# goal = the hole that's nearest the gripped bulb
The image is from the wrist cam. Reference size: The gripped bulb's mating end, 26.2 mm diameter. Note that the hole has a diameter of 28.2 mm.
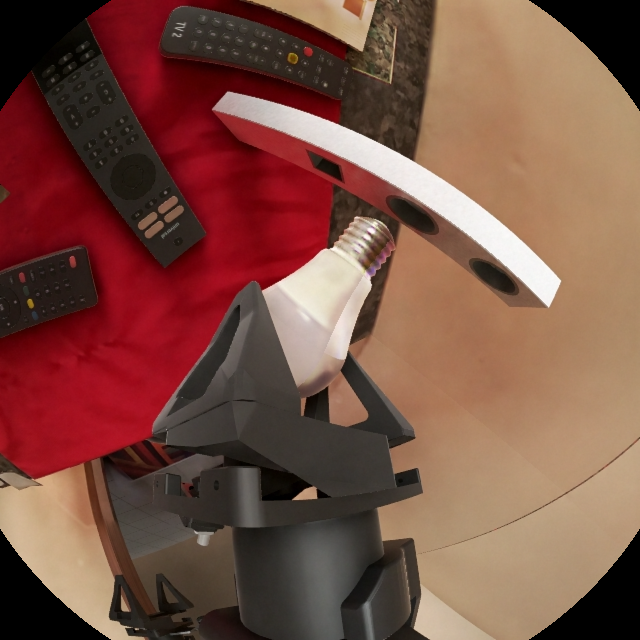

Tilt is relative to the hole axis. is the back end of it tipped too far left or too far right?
left
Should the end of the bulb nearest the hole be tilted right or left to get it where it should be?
left
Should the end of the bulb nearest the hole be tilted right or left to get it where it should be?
left
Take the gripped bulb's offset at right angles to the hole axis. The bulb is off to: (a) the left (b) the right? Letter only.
a
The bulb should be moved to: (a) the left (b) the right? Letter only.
b
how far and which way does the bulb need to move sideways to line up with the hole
10.4 mm right
